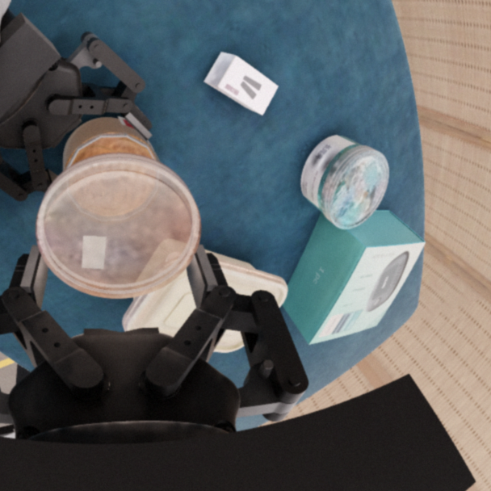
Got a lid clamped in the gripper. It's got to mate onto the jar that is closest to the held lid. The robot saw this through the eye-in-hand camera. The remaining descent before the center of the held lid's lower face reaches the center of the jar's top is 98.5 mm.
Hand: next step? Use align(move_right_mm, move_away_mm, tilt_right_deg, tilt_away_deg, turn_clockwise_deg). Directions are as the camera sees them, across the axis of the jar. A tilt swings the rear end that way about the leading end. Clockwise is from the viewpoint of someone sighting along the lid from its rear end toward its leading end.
align(4.8, 18.5, 6, 1, 0)
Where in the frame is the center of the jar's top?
(113, 180)
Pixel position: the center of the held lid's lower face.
(118, 227)
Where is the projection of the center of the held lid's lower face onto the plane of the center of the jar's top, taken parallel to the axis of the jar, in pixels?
(102, 161)
